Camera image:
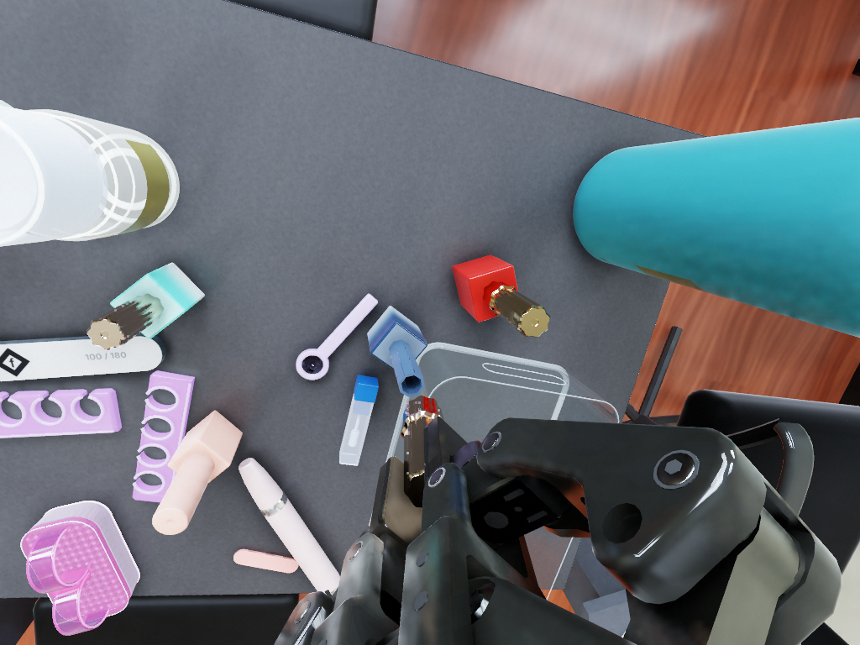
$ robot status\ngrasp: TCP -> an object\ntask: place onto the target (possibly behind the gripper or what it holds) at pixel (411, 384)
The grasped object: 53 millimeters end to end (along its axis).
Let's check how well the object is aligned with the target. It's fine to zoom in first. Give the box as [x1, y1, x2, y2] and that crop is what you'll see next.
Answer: [370, 350, 480, 460]
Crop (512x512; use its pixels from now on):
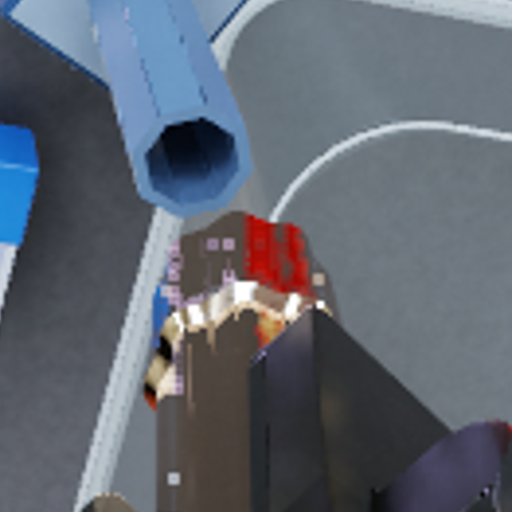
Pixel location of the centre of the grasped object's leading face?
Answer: (242, 293)
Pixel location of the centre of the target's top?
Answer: (192, 161)
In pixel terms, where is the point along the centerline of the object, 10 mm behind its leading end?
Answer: (247, 345)
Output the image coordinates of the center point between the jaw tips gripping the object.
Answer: (272, 510)
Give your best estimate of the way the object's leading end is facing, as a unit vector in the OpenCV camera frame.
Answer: [-0.06, -0.27, 0.96]
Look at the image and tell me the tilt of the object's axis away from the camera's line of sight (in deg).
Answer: 27.3
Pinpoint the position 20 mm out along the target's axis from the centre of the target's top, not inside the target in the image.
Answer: (223, 249)
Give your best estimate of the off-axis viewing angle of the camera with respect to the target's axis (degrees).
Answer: 26.9
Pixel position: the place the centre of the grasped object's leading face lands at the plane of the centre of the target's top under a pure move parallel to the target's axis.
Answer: (195, 159)
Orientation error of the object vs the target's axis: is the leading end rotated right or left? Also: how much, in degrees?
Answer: 6.3 deg right
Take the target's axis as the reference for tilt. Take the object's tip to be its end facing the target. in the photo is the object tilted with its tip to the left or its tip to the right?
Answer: right
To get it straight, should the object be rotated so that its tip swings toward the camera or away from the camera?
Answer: Toward the camera
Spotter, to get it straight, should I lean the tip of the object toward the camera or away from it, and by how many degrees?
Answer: Toward the camera, 4.2°
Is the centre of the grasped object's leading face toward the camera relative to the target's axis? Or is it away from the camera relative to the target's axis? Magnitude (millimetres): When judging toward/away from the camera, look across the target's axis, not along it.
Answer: 0 mm
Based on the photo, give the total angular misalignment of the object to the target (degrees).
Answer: 7.6
